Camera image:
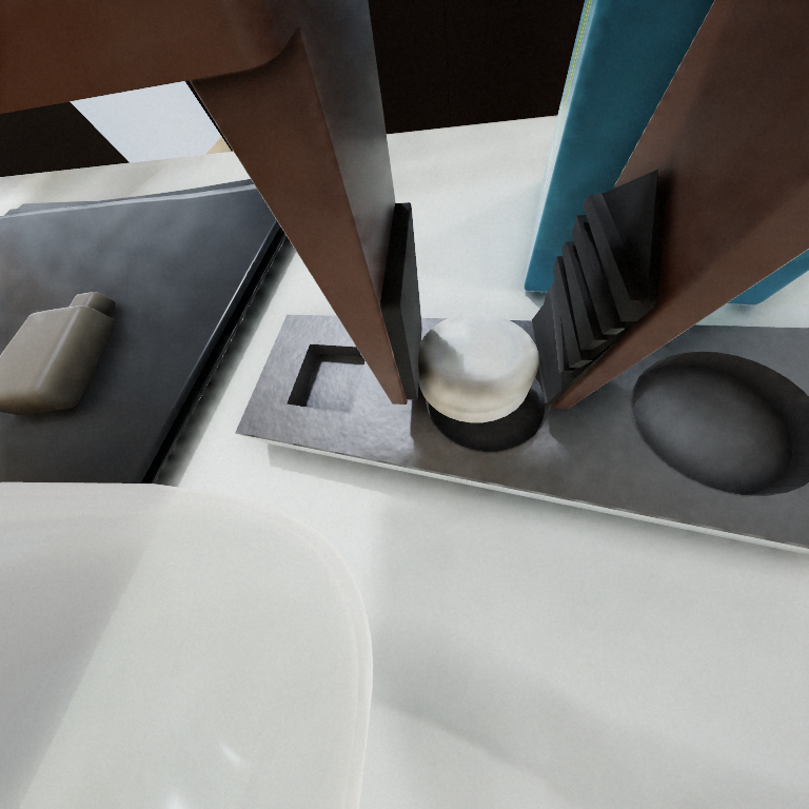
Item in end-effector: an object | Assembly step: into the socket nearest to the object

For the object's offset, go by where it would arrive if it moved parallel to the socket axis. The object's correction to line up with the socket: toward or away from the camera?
Toward

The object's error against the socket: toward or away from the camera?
Away

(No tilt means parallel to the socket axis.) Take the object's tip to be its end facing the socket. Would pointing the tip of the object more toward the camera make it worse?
Yes

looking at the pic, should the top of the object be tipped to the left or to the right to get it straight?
left

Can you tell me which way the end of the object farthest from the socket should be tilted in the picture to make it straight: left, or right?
Left

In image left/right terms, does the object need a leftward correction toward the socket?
No
